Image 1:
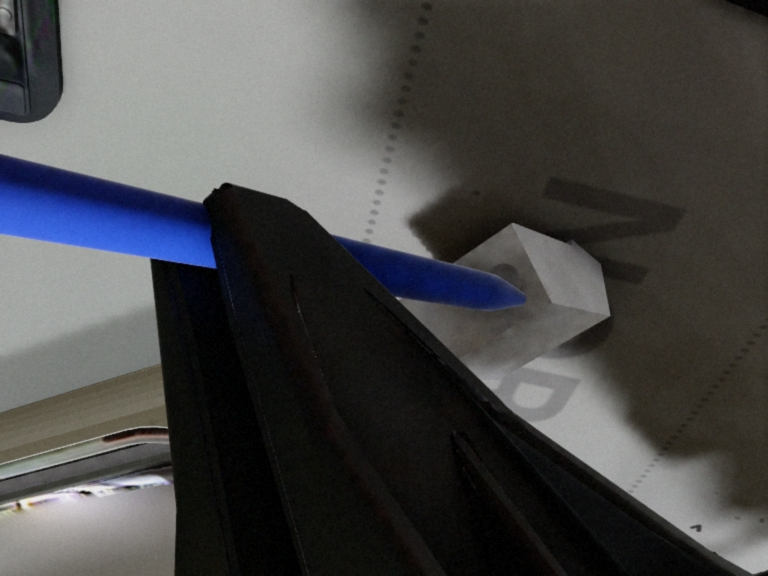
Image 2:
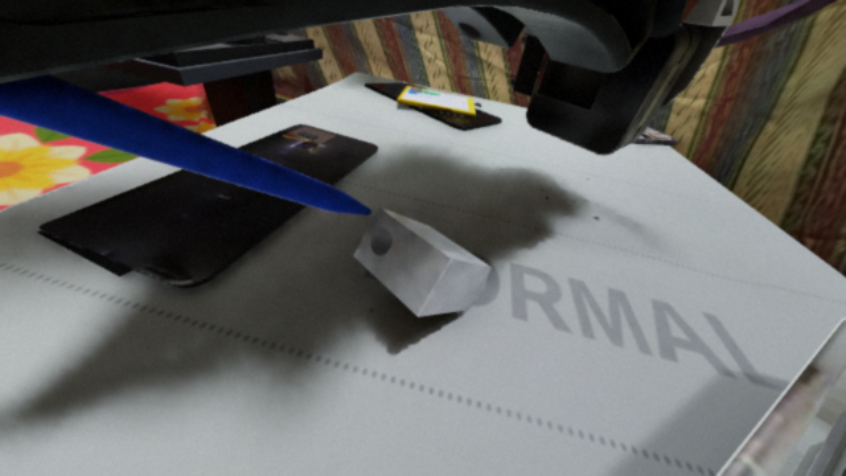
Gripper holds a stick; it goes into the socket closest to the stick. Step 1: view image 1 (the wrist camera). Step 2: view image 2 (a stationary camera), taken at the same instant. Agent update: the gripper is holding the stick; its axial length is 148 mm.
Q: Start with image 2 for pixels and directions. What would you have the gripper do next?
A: Shift the stick 7.4 mm down in the image and 2.5 mm towards the camera. Then push it straight in.
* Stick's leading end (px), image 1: (523, 299)
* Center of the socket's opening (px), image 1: (501, 284)
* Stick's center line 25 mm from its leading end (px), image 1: (451, 285)
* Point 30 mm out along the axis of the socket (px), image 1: (414, 264)
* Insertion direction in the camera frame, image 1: [0.58, 0.11, 0.81]
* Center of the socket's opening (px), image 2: (381, 241)
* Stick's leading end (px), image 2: (370, 212)
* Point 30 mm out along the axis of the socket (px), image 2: (286, 220)
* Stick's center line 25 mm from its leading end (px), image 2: (289, 184)
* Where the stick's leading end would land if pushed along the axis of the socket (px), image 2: (382, 216)
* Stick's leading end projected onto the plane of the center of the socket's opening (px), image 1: (535, 302)
